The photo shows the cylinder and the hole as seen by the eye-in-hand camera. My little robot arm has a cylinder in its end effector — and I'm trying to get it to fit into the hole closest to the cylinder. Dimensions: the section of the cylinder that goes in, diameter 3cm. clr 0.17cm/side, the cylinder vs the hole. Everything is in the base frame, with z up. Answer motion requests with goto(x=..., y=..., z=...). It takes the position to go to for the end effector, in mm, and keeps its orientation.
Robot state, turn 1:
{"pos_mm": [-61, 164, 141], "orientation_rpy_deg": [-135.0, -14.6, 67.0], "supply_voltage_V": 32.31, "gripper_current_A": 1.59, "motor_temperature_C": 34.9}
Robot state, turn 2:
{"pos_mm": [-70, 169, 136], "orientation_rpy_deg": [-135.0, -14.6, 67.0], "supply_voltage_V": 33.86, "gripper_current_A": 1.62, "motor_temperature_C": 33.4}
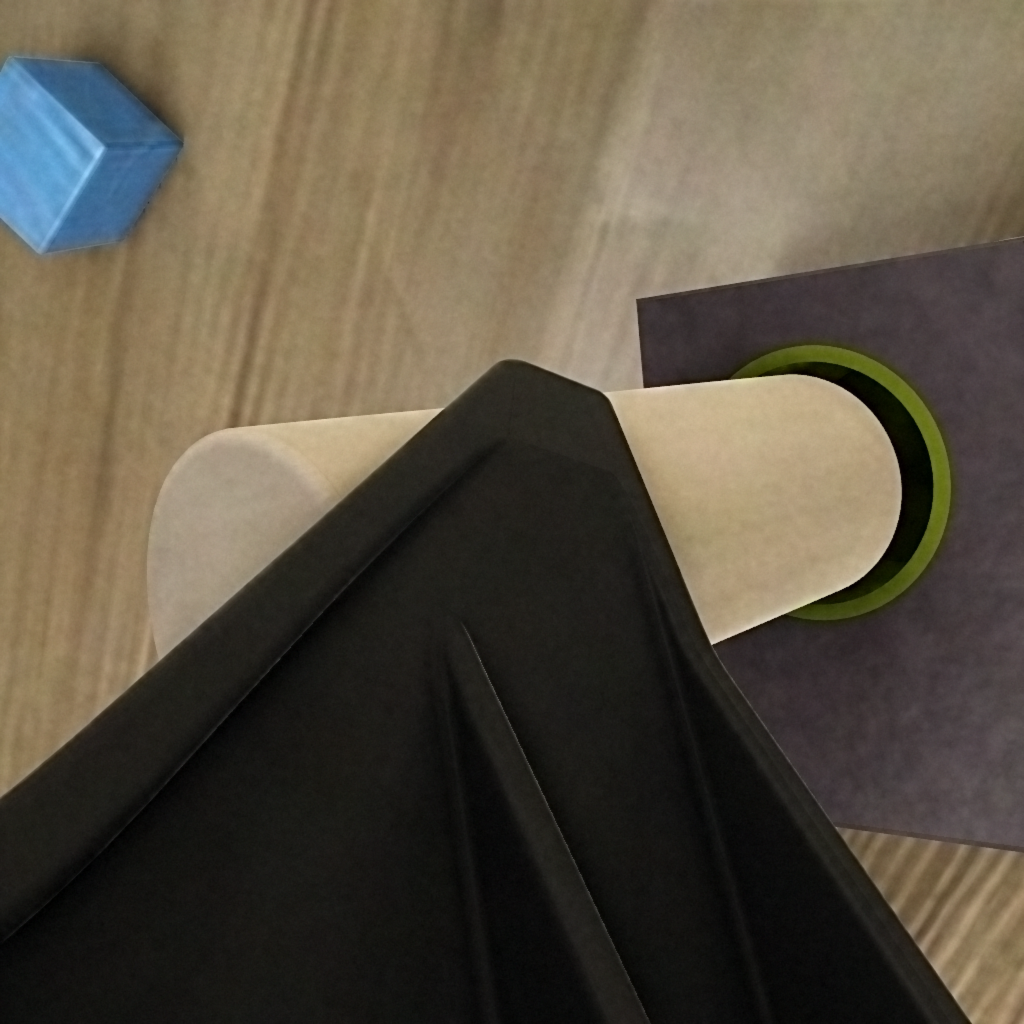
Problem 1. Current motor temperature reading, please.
33.4 C
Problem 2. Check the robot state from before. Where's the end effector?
[-70, 169, 136]
